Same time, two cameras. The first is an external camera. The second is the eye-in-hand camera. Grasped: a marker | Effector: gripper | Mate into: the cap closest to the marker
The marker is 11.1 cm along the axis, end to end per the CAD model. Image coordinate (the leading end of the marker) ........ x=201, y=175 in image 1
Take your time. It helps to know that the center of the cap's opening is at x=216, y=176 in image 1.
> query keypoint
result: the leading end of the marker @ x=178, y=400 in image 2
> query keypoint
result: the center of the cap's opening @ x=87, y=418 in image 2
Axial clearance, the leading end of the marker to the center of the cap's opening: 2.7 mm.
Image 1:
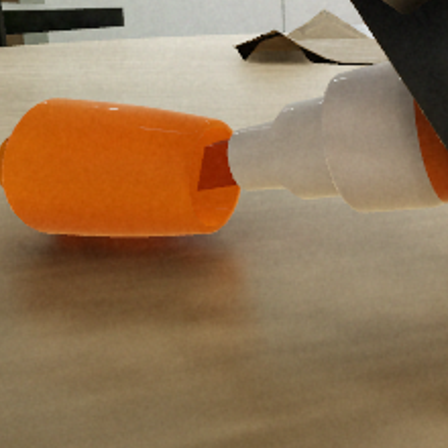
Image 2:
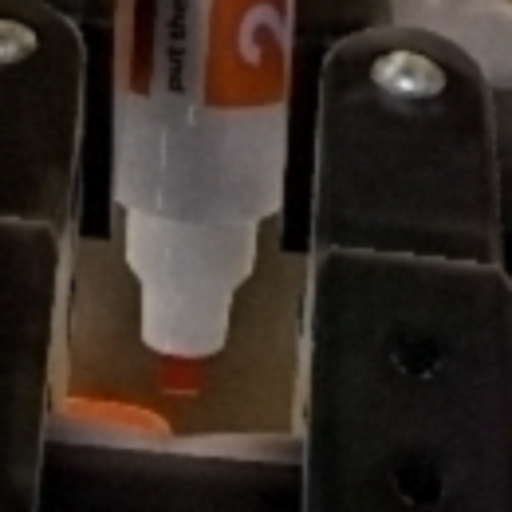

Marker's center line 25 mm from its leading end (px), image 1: x=401, y=144
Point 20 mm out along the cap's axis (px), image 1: x=363, y=185
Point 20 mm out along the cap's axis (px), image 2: x=105, y=189
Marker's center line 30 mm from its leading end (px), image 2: x=204, y=69
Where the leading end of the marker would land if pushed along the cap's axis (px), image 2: x=176, y=432
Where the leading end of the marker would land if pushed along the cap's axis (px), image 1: x=179, y=173
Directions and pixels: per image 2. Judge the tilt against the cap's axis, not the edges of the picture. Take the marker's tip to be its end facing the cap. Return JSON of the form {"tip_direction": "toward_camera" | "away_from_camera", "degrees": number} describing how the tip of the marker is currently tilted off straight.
{"tip_direction": "away_from_camera", "degrees": 12}
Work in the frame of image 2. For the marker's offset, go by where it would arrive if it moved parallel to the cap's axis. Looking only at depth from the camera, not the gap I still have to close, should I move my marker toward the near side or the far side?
Toward the far side.
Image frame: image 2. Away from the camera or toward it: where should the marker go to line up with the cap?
Away from it
